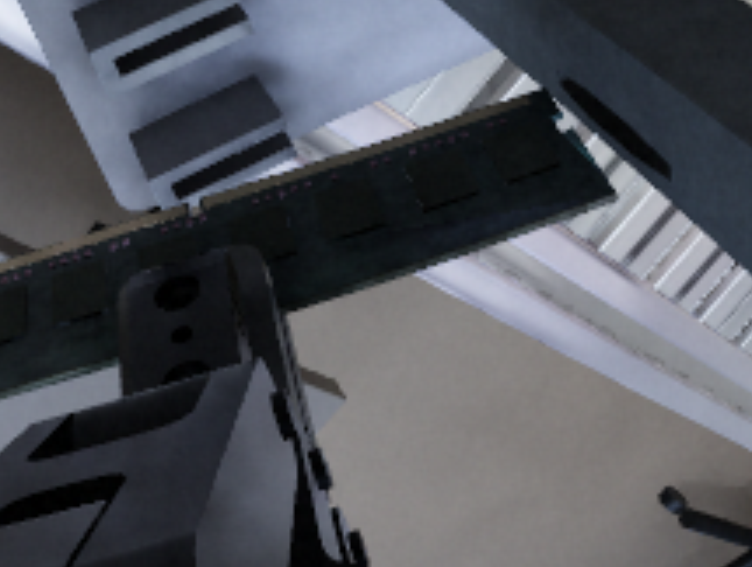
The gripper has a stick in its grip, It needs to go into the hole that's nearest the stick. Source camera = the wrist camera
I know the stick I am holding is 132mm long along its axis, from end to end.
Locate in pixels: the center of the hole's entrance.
(610, 123)
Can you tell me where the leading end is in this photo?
(579, 140)
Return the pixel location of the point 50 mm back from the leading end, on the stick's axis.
(275, 239)
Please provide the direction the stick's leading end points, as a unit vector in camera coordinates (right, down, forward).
[0.95, -0.31, 0.09]
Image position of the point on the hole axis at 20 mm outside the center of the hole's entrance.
(505, 174)
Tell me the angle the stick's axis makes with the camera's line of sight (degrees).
76°
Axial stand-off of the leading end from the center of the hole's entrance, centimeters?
0.77 cm
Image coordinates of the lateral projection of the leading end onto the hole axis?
(571, 142)
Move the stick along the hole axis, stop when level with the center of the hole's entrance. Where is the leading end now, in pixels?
(620, 120)
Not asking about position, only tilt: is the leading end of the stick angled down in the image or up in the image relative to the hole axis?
Down
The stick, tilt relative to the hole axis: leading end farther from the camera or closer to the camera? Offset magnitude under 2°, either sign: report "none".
Closer
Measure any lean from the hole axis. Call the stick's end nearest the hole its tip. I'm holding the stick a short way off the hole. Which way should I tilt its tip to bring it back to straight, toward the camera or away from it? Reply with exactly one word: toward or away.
away
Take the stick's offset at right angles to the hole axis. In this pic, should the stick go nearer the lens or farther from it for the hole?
Farther
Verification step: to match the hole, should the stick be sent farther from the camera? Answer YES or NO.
YES
